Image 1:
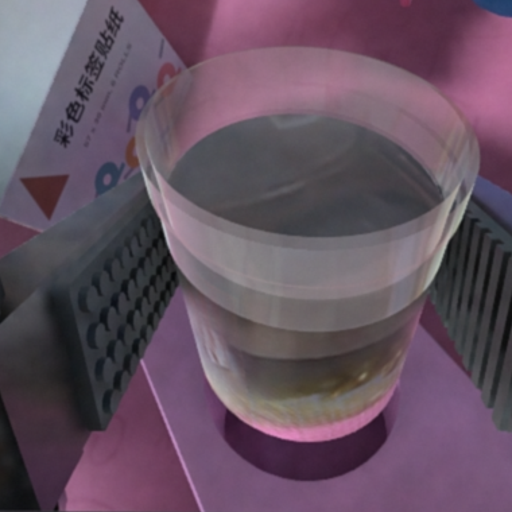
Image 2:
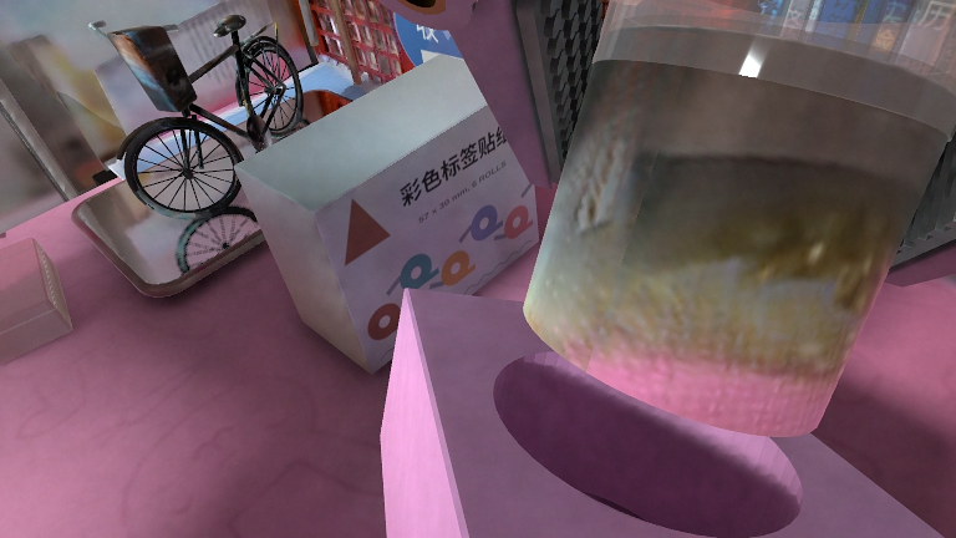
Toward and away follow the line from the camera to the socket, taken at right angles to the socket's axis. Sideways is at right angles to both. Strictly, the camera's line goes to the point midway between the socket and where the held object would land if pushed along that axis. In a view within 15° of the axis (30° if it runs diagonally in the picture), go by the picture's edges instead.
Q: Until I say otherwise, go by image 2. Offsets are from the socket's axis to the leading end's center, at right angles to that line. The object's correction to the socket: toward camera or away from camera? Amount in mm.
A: Toward camera, 2.7 mm.
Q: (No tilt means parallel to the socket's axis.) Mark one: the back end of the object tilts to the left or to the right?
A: right
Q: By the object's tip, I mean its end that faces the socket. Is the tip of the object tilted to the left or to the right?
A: The tip is tilted to the left.
